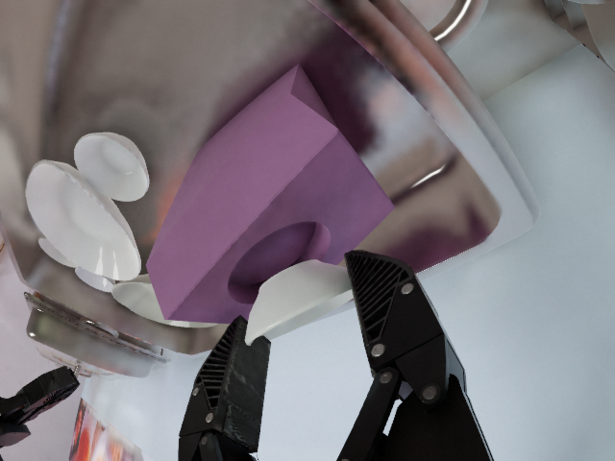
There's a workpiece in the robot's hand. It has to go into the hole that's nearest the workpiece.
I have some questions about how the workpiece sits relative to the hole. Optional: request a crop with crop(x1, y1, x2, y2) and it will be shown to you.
crop(160, 170, 350, 360)
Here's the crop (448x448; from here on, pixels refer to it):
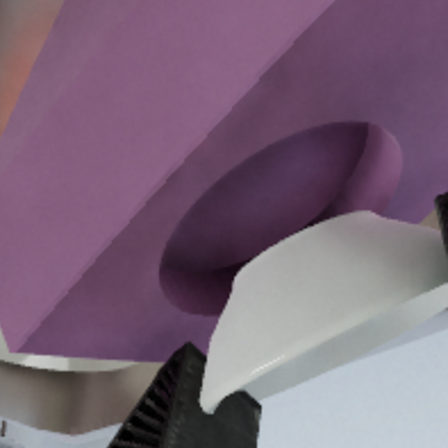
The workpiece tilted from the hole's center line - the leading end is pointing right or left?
Right
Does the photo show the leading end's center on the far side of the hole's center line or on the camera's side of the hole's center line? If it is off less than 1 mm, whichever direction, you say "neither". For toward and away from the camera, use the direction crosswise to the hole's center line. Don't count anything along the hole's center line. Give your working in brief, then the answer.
Leading end at [305, 251], hole at [287, 227]
Gap along the axis ≈ 6.0 mm
Pushed straight in, it lands at [292, 232]
Its miss has a component of 6.2 px away from the camera
Scale that way ≈ 2.1 px/mm
Offset = 6.2 / 2.1 = 3.0 mm
Answer: Far side
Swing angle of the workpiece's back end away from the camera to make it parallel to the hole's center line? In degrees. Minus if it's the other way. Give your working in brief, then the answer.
If it were straight, the workpiece would be seen about 64° from end-on
It's seen about 77° from end-on
Its back end leans 77 - 64 = 13° away from the camera, so its leading end points towards the camera
Answer: -13
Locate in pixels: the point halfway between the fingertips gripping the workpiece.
[339, 294]
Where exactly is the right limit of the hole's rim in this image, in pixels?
[400, 148]
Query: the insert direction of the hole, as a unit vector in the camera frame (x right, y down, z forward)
[-0.54, -0.66, 0.52]
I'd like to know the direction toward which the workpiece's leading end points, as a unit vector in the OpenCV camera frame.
[-0.45, -0.83, 0.33]
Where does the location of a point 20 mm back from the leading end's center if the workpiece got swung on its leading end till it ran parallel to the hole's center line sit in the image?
[354, 319]
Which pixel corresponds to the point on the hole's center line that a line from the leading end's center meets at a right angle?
[301, 247]
